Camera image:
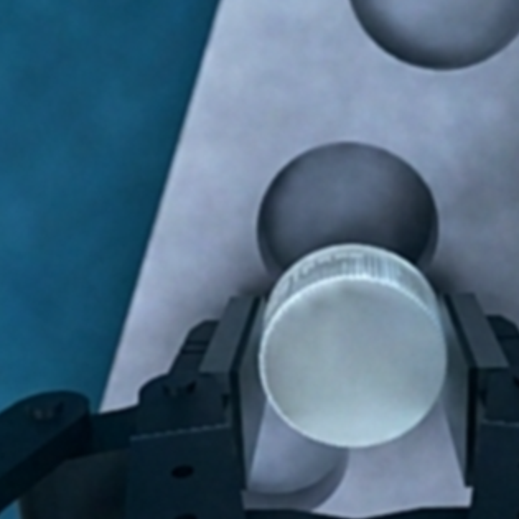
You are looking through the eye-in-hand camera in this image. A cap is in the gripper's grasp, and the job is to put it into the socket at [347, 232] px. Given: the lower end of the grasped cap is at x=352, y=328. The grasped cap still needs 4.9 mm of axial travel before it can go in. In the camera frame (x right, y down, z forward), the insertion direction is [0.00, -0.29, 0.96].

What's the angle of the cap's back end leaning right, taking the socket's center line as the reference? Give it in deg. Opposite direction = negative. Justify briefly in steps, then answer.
Leading end at x=352, y=328
10 mm back along its center line: x=352, y=348
If it were straight, that would be at x=353, y=349
The difference has a component of 0.7 px left
At about 5.12 px/mm, that's 0.7 / 5.12 = 0.1 mm
Its back end leans asin(0.1 / 10) = 1° that way, so its leading end points right
Answer: -1
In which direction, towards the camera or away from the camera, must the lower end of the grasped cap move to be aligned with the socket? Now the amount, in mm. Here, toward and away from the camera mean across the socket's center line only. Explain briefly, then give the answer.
Leading end at x=352, y=328, socket at x=347, y=232
Gap along the axis ≈ 4.9 mm
Pushed straight in, it lands at x=352, y=319
Its miss has a component of 87.6 px away from the camera
Scale that way ≈ 4.49 px/mm
Offset = 87.6 / 4.49 = 19.5 mm
Answer: towards, 19.5 mm
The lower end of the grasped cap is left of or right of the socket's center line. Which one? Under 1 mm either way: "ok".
ok
